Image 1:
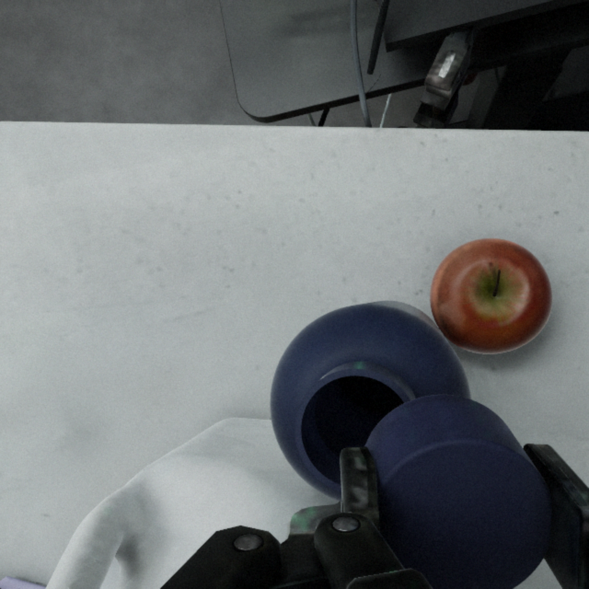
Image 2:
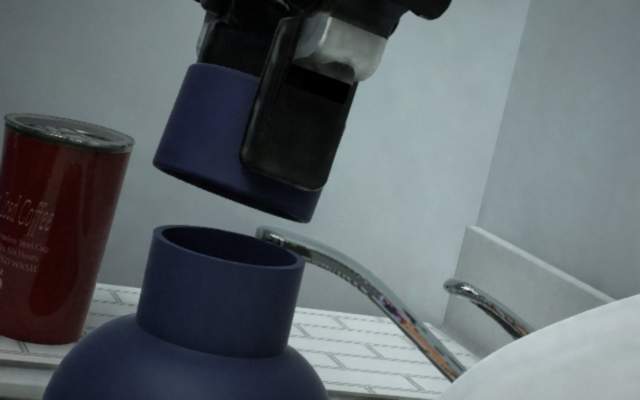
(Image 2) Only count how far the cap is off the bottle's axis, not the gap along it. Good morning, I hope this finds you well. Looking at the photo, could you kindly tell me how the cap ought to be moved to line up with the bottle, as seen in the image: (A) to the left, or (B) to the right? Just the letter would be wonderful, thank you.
B
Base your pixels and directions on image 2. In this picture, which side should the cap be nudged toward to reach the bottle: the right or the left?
It should be nudged toward the right.
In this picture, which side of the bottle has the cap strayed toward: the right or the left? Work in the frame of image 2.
It has strayed toward the left.
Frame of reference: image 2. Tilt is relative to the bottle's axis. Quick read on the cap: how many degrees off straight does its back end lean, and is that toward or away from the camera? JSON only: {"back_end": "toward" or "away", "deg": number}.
{"back_end": "away", "deg": 13}
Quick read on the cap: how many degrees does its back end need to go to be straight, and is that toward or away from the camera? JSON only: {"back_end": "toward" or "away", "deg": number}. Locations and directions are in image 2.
{"back_end": "toward", "deg": 13}
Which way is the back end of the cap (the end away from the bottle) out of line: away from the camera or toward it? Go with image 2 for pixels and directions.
Away from the camera
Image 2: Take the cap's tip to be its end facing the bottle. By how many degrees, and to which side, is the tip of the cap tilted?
9° to the left
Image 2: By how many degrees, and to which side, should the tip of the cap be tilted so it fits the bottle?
9° to the right
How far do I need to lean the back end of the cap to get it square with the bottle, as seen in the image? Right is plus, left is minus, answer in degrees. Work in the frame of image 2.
-9°
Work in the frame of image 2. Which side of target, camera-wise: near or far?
Far.
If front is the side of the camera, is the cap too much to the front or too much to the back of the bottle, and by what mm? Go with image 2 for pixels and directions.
Too much to the back, 23.9 mm.
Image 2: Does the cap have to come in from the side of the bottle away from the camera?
Yes
